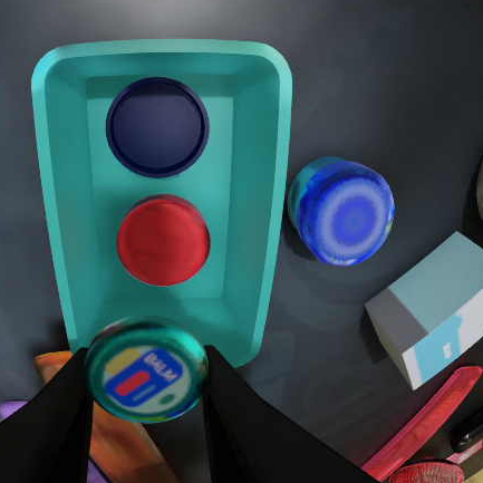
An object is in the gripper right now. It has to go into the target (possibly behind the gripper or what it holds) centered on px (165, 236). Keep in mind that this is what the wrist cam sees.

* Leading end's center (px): (146, 368)
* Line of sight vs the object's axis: 37°
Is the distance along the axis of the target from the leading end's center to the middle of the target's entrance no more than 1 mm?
No
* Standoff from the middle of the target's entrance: 17.4 mm
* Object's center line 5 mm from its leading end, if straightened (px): (146, 380)
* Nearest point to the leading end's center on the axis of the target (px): (168, 266)
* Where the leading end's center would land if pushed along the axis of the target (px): (146, 331)
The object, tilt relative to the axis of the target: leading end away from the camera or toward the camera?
Away
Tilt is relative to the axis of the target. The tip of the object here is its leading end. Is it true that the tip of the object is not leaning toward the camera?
Yes
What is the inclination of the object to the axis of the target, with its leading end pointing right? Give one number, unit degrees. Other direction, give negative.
0
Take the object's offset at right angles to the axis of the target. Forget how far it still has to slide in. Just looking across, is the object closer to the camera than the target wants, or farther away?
farther away
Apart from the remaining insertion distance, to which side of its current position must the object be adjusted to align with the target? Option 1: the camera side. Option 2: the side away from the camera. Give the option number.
1
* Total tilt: 9°
